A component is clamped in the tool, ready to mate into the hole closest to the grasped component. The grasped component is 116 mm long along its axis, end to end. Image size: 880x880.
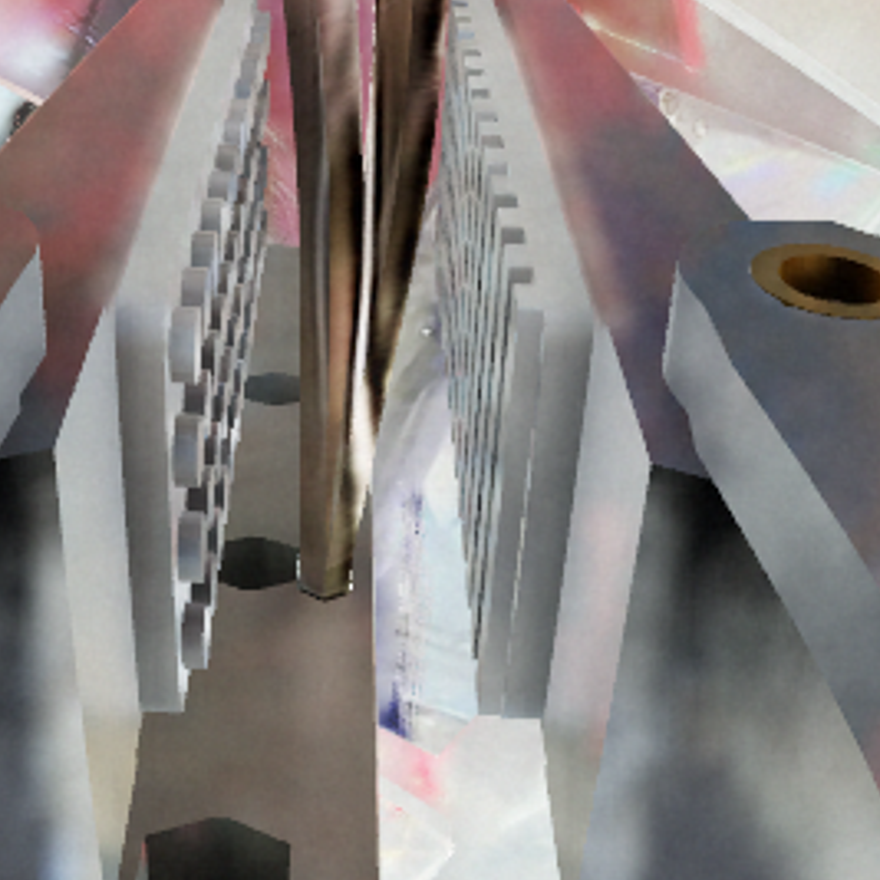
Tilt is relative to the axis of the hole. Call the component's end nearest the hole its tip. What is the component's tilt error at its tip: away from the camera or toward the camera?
The tip is off by 10° away from the camera.
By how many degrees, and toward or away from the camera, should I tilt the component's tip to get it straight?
10 degrees, toward the camera.
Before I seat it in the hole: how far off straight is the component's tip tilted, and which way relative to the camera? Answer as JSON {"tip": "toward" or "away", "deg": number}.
{"tip": "away", "deg": 10}
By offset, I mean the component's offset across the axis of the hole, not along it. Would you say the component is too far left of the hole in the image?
No
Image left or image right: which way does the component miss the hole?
Image right
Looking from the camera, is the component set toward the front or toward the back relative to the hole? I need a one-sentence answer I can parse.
It is set toward the front.
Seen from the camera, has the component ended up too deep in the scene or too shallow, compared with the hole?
Too shallow
